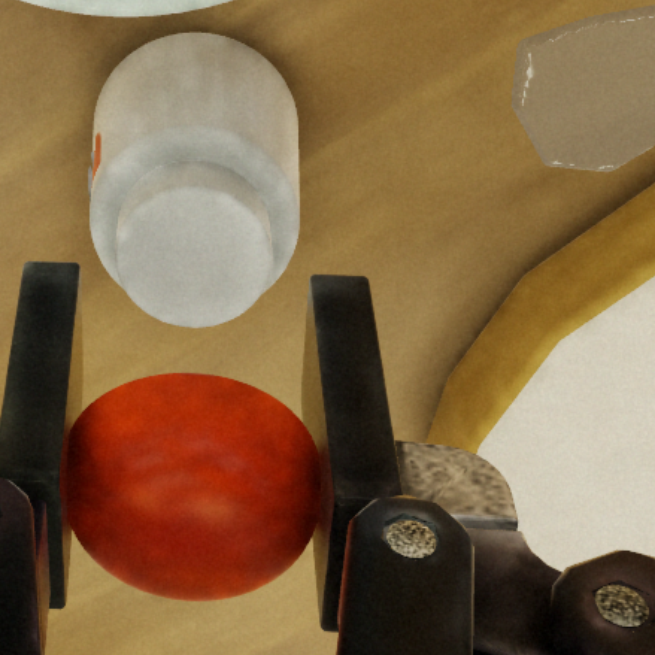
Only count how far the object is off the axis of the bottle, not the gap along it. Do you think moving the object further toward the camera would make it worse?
No
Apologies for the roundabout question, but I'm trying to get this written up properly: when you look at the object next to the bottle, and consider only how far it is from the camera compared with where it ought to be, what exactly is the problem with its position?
It's too far from the camera
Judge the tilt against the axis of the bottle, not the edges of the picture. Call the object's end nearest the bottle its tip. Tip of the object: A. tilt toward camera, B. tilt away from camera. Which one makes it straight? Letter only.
B
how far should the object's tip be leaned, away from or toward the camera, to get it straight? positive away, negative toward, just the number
+13°
